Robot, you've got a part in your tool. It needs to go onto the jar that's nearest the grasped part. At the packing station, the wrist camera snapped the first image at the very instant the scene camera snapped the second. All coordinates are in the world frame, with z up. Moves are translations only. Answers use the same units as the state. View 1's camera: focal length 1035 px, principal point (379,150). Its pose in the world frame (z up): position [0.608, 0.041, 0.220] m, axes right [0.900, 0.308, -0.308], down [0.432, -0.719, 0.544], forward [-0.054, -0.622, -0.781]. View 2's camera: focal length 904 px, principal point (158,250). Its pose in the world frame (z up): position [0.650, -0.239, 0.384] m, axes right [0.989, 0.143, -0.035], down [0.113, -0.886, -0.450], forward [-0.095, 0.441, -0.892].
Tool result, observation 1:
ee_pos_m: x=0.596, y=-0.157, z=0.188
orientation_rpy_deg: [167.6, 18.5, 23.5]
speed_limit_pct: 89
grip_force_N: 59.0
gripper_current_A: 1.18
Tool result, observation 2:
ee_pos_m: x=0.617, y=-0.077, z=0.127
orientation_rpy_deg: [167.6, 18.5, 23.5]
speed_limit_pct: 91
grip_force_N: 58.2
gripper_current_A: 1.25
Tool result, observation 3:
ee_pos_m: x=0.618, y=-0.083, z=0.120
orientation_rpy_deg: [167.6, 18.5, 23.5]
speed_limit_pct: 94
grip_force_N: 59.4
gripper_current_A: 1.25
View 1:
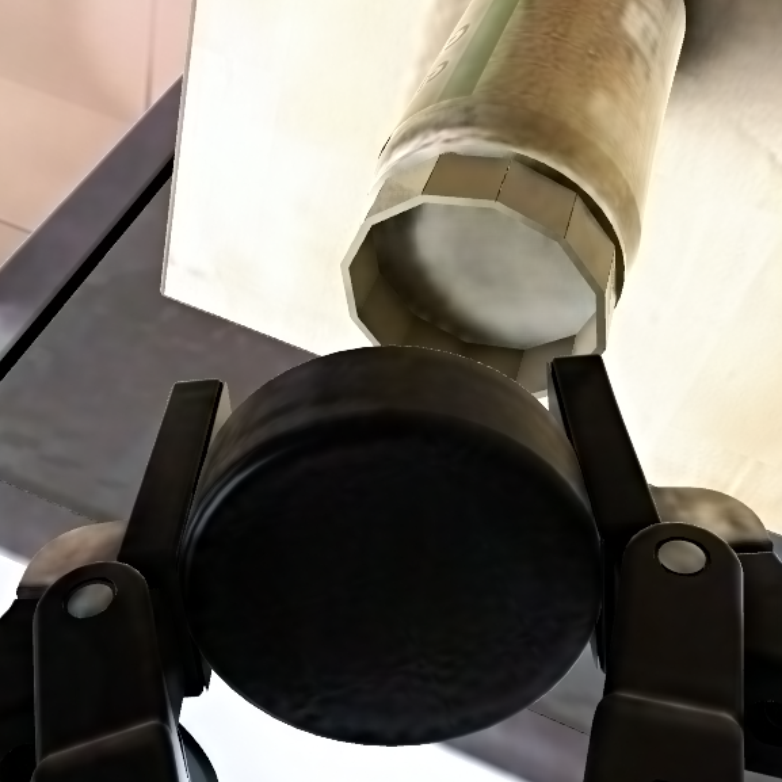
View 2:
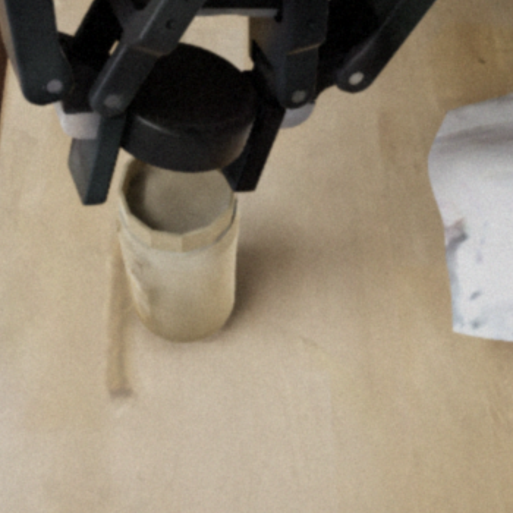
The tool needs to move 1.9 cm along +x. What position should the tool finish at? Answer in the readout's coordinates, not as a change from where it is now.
x=0.637, y=-0.083, z=0.120

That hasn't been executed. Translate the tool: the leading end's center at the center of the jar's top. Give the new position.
x=0.619, y=-0.083, z=0.081

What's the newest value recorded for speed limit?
94%

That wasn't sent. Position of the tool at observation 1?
x=0.596, y=-0.157, z=0.188

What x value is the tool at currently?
0.618 m
